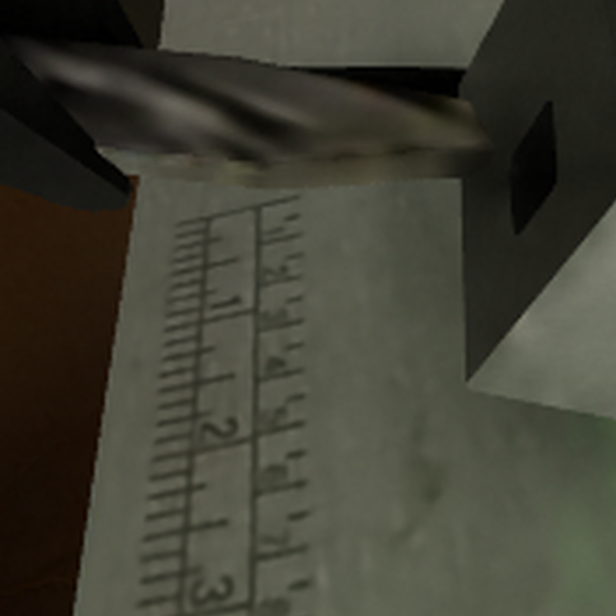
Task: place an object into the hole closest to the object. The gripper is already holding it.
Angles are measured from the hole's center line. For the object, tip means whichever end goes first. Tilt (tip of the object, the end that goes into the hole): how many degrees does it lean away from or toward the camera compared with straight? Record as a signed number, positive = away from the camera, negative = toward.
-11°
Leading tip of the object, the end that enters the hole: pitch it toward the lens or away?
Away
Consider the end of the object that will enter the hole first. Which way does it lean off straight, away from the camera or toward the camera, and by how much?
Toward the camera, 11°
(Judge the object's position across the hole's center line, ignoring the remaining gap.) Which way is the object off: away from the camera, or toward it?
away
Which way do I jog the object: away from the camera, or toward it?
toward
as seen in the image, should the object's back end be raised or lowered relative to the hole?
it should be raised.
